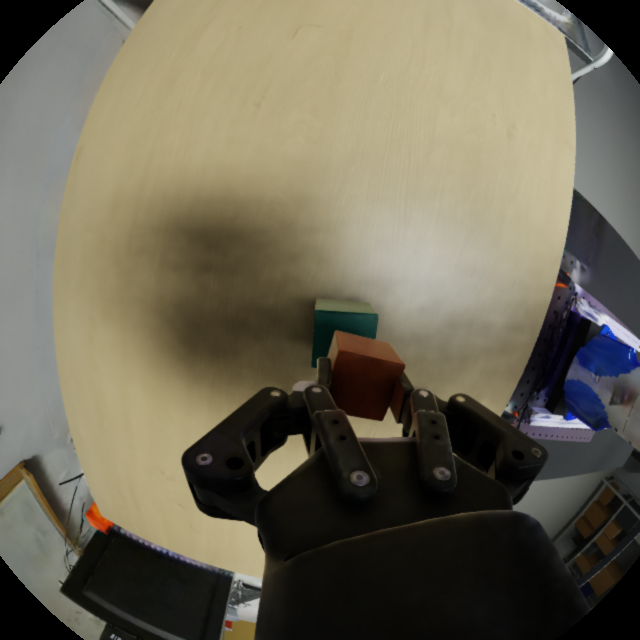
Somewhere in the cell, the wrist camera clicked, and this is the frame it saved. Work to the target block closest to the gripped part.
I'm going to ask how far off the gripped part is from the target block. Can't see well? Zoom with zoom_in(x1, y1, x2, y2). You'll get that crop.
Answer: zoom_in(270, 270, 420, 420)
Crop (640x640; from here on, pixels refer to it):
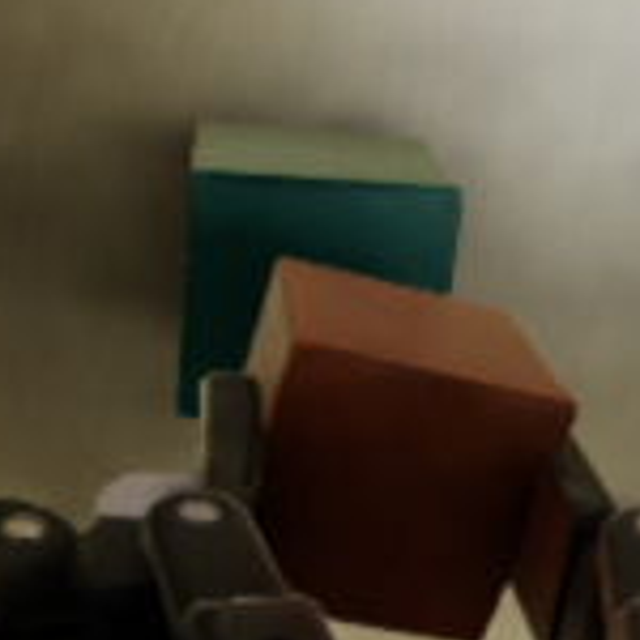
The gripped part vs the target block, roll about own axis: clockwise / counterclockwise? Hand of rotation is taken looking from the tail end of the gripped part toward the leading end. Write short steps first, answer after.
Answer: Across its leading end, its midline runs from [244, 366] to [474, 419]
Matched to the target block, that would run from [240, 387] to [479, 399]
So it's rolled about 11° clockwise
=> Clockwise
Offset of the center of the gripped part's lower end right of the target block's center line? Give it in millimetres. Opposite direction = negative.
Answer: 3.7
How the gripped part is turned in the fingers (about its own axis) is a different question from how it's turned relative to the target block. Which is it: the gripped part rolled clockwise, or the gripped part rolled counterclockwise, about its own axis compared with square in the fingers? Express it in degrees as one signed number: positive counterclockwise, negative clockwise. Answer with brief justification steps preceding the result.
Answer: Across its leading end, its midline runs from [244, 366] to [474, 419]
Square in the fingers, that would run from [240, 386] to [479, 400]
So it's rolled about 10° clockwise
=> -10
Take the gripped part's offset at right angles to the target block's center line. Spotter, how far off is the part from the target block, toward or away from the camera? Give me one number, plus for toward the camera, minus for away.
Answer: -4.6 mm
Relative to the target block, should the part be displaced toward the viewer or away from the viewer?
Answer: Toward the viewer
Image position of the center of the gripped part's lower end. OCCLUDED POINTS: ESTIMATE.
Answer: [361, 394]
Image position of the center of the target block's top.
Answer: [317, 307]
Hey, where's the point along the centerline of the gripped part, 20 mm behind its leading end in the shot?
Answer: [377, 446]
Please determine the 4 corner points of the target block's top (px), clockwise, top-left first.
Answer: [189, 169], [466, 188], [433, 434], [173, 419]
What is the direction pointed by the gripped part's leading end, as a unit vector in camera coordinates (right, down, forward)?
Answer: [0.00, -0.24, 0.97]
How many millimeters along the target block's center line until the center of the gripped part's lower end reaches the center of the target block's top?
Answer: 32.9 mm
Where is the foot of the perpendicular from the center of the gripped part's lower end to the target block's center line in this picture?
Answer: [333, 374]
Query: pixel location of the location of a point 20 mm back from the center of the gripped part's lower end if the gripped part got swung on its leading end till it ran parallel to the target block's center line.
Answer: [377, 448]
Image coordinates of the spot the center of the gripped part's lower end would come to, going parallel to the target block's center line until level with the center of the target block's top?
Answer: [342, 325]
